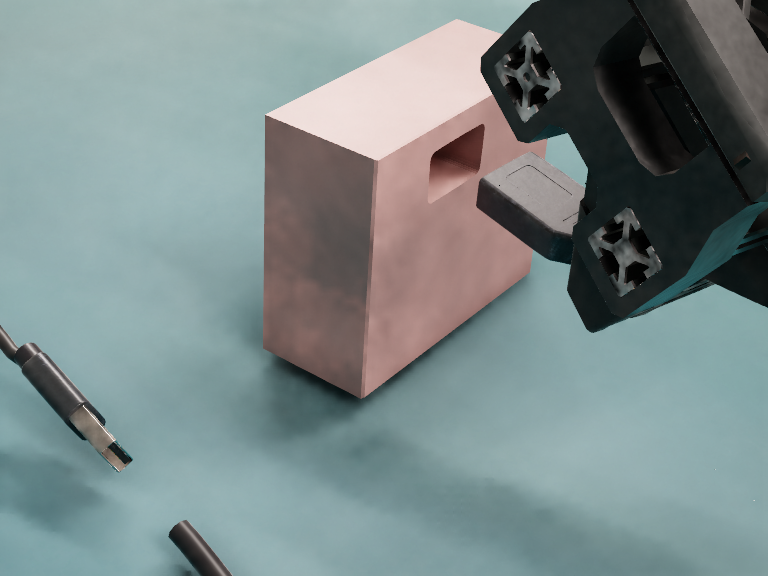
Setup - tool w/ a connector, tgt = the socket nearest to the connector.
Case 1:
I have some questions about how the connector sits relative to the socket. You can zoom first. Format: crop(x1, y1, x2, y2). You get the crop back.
crop(330, 10, 640, 320)
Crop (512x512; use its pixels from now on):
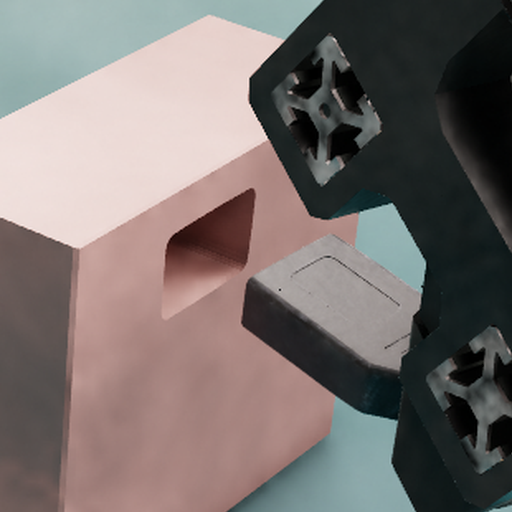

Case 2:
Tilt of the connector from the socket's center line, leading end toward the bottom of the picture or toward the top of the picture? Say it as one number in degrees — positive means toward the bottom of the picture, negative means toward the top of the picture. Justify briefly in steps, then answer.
Leading end at (285, 278)
20 mm back along its center line: (390, 353)
If it were straight, that would be at (409, 327)
The difference has a component of 31.4 px toward the bottom of the picture
At about 7.5 px/mm, that's 31.4 / 7.5 = 4.2 mm
Its back end leans asin(4.2 / 20) = 12° that way, so its leading end points toward the top of the picture
Answer: -12

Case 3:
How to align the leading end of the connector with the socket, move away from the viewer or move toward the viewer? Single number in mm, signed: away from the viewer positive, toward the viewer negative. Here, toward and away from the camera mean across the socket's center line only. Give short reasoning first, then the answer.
Leading end at (285, 278), socket at (208, 253)
Gap along the axis ≈ 14.2 mm
Pushed straight in, it lands at (201, 244)
Its miss has a component of 10.1 px toward the viewer
Scale that way ≈ 3.34 px/mm
Offset = 10.1 / 3.34 = 3.0 mm
Answer: +3.0

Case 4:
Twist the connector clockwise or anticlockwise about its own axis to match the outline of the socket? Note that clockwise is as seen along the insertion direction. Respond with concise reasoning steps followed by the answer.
Across its leading end, its midline runs from (240, 302) to (329, 254)
Matched to the socket, that would run from (241, 296) to (327, 260)
So it's rolled about 7° anticlockwise
Answer: Clockwise

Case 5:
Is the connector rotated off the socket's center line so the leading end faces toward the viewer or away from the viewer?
Away

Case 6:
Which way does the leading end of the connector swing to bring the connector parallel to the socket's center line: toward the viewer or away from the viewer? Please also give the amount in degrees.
4 degrees toward

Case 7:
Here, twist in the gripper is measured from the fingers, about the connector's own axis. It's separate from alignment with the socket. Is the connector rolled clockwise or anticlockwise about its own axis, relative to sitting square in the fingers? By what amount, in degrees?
11 degrees anticlockwise
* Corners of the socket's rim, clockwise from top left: (166, 237), (256, 183), (248, 268), (159, 324)
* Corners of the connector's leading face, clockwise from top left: (243, 276), (333, 227), (324, 279), (236, 328)
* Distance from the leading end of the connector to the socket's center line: 3.1 mm
